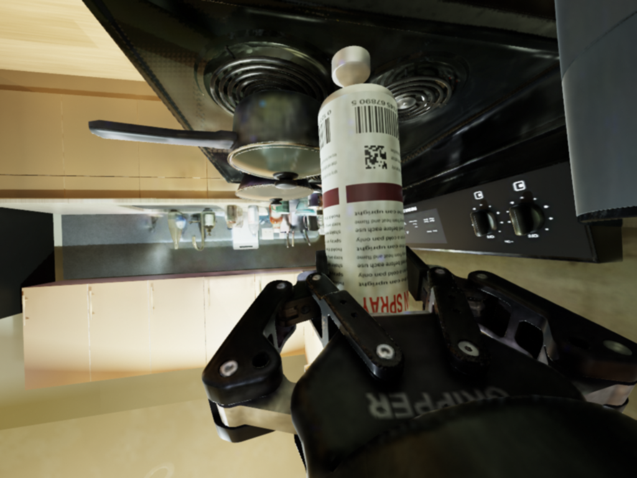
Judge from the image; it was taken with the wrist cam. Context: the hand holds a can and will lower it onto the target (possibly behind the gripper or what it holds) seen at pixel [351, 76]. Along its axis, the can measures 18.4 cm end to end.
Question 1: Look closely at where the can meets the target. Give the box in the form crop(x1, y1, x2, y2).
crop(220, 30, 470, 280)
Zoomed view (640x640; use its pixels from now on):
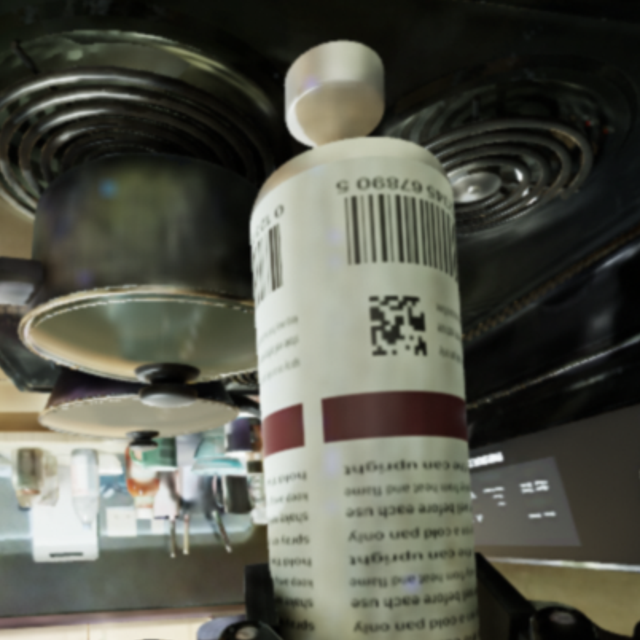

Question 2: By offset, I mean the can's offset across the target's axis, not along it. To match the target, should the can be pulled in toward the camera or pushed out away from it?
Pulled in

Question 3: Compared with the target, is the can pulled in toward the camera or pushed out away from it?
Pushed out

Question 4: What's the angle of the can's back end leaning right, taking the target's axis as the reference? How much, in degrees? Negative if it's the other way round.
1
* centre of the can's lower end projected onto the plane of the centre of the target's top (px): (344, 121)

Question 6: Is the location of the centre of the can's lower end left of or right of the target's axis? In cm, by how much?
0.26 cm right

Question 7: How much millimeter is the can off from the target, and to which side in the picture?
2.6 mm to the right
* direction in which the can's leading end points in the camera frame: [-0.06, -1.00, 0.01]
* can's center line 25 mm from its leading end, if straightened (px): (350, 292)
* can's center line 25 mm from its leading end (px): (353, 291)

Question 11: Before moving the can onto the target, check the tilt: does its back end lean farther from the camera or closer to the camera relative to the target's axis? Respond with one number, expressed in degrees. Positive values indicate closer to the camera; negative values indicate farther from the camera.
0
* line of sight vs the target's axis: 55°
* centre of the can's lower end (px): (347, 199)
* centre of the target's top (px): (334, 118)
